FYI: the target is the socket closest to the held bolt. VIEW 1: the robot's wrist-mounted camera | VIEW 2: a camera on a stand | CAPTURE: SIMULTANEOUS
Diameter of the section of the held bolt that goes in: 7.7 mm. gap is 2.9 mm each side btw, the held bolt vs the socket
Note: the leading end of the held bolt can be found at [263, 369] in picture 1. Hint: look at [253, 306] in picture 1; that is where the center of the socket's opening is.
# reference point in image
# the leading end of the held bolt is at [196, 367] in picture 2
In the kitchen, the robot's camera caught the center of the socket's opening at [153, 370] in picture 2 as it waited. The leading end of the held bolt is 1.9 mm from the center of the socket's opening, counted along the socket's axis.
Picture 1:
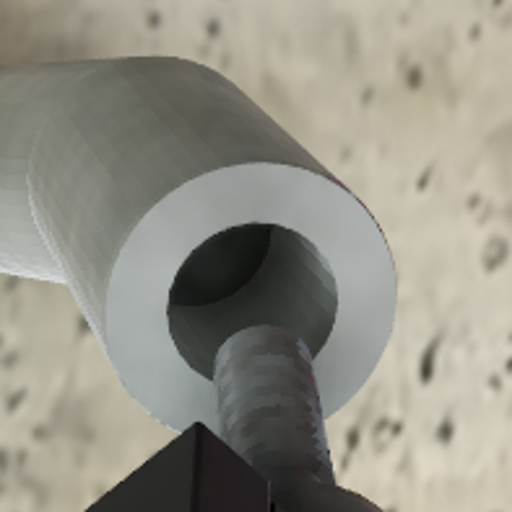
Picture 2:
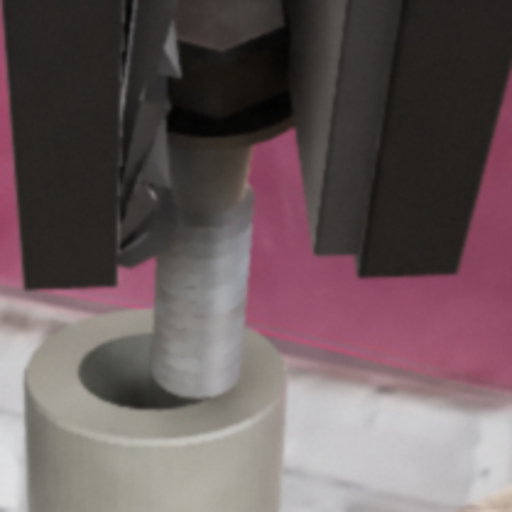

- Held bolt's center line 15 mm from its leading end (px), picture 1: [277, 467]
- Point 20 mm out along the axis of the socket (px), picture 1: [318, 389]
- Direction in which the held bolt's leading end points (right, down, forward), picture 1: [-0.12, -0.40, 0.91]
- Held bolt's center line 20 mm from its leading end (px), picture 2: [206, 190]
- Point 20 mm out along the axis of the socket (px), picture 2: [156, 169]
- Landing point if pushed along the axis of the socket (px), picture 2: [195, 386]
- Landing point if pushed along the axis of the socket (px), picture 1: [257, 361]

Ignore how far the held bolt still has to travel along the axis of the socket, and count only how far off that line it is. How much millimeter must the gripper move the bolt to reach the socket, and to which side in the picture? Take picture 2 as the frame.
3.7 mm to the left

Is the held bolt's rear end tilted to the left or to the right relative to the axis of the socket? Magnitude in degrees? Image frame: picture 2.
Right, 1.1°

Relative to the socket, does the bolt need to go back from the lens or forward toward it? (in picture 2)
Back from the lens, 2.7 mm.

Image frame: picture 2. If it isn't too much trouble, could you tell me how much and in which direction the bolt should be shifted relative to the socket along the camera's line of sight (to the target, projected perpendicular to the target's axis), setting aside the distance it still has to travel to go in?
2.7 mm away from the camera

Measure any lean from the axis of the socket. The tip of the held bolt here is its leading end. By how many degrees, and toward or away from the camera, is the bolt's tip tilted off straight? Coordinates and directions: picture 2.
12.8 degrees, away from the camera.

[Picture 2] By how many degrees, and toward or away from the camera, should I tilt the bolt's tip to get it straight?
12.8 degrees, toward the camera.

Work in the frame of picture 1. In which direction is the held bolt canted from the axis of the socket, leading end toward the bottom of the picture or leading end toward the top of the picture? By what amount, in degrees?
Up, 8.9°

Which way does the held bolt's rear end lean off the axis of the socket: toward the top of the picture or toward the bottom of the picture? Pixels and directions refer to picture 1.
Down

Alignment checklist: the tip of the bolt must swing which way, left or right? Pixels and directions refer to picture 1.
left

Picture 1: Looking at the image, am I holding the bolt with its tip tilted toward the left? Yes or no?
No
